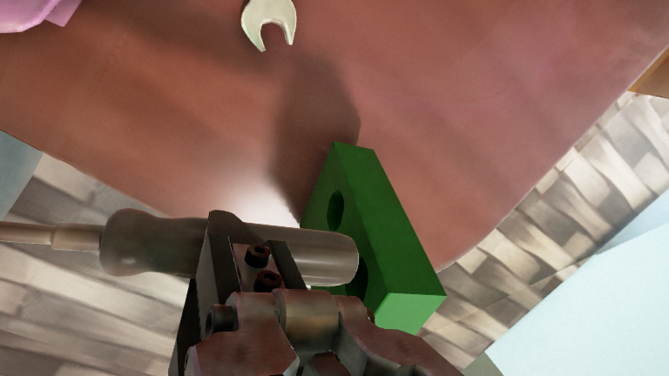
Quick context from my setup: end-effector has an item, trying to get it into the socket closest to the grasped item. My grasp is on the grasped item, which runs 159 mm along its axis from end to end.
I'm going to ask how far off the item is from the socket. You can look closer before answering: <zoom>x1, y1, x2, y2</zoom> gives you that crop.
<zoom>200, 66, 510, 376</zoom>
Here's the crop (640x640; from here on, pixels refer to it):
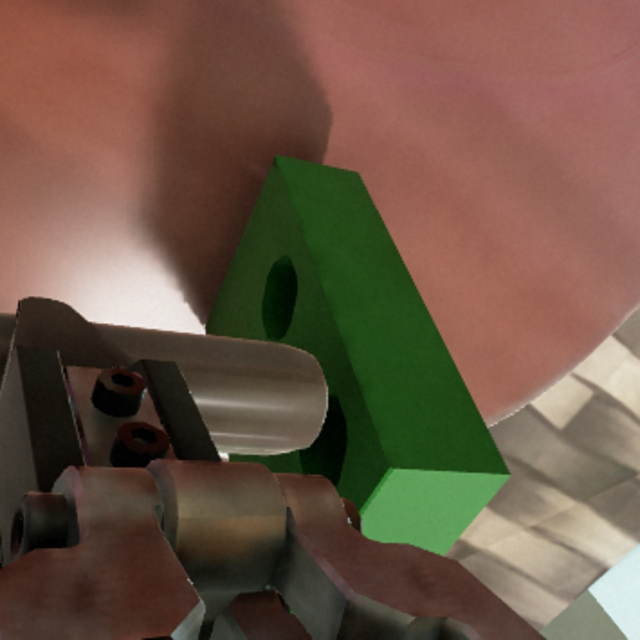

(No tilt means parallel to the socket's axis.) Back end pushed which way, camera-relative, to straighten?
Away from the camera.

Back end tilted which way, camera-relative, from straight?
Toward the camera.

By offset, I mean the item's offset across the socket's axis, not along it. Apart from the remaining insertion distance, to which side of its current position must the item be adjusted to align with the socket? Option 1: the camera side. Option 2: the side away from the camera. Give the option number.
2

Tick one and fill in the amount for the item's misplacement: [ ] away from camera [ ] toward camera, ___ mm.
Toward camera, 10.9 mm

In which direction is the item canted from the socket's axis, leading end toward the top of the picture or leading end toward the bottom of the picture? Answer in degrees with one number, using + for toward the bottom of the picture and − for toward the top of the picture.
0

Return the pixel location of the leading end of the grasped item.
(312, 401)

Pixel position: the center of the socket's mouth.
(321, 441)

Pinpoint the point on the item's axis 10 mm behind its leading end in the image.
(265, 397)

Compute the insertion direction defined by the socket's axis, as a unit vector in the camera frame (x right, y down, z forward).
[0.92, 0.15, 0.37]

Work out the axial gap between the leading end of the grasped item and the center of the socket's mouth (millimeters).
7.9

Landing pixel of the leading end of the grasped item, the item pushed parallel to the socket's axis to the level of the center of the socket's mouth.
(348, 405)
